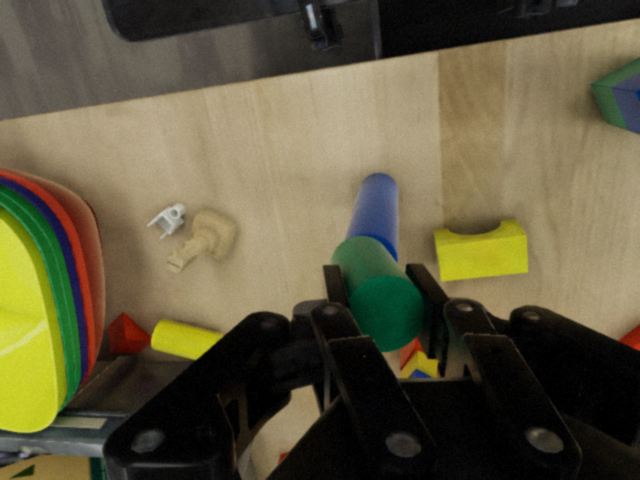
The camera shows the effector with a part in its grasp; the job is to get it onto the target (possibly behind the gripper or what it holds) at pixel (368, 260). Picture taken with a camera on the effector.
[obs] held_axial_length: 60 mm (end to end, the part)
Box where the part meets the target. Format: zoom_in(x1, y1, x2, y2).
zoom_in(290, 200, 470, 380)
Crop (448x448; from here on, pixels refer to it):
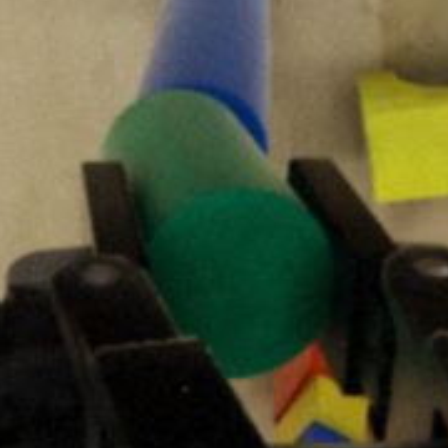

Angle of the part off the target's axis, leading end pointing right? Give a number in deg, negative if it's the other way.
-12

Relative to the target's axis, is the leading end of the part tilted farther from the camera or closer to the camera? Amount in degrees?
farther, 12 deg

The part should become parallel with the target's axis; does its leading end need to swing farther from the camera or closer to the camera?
closer
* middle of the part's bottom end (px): (174, 160)
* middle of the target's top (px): (194, 151)
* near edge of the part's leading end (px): (183, 88)
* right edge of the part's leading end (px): (246, 168)
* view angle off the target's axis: 27 deg
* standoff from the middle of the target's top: 6.5 mm
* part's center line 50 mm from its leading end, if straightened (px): (145, 308)
